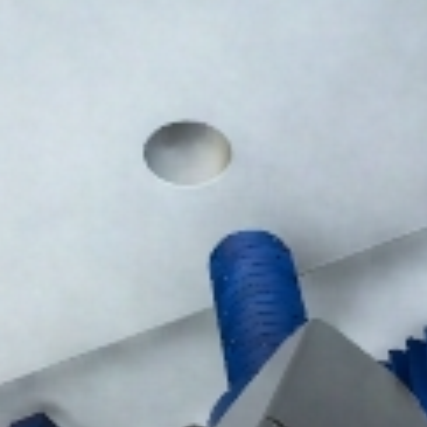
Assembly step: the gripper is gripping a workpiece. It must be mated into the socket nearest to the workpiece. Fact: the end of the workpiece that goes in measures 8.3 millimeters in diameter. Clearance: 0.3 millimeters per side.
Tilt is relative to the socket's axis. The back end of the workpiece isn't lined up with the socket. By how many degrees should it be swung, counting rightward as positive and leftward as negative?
-6°
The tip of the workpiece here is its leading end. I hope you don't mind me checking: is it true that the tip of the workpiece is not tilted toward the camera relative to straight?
Yes
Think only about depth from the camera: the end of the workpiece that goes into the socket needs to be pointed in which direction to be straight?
Toward the camera
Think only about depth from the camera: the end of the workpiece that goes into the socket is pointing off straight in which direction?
Away from the camera
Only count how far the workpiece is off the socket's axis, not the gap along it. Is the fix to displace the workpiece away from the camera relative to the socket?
No
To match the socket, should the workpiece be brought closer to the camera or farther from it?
Closer
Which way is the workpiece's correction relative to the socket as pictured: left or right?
Left
